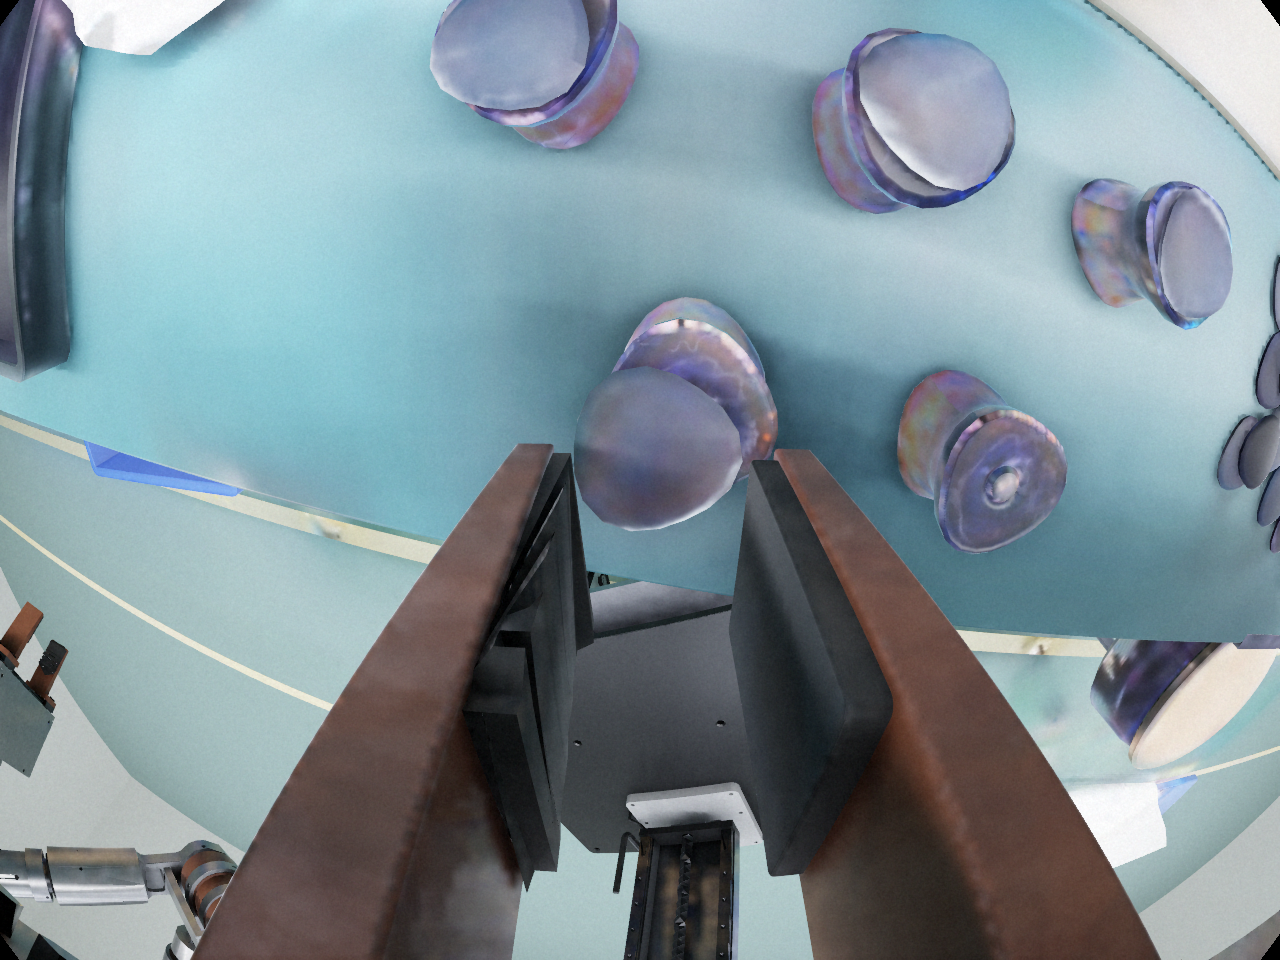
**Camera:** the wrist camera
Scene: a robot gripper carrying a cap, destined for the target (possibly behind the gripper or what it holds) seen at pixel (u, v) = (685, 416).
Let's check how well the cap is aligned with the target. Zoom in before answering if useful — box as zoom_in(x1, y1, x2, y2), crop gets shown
zoom_in(470, 150, 900, 580)
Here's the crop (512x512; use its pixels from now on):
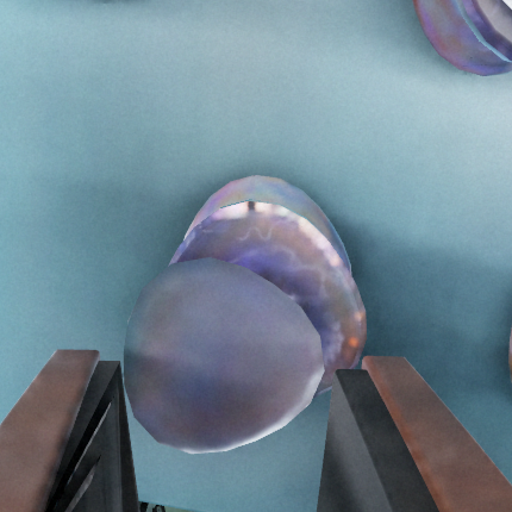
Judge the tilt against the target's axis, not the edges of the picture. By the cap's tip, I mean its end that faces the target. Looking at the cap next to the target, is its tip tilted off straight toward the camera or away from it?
Its tip is tilted off away from the camera.
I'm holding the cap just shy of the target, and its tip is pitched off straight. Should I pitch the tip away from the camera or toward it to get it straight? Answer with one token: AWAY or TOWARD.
TOWARD
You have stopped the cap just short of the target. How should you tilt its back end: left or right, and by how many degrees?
Left, 5°
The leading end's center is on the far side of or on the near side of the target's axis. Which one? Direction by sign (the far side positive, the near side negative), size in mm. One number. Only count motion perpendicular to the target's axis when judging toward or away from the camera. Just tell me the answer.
3.2
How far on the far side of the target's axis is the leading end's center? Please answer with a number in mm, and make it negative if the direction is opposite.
3.2
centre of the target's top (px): [256, 317]
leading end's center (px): [218, 358]
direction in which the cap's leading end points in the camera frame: [0.00, -0.33, 0.94]
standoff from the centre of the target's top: 4.9 mm
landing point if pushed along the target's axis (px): [222, 340]
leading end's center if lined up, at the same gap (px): [255, 334]
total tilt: 9 deg
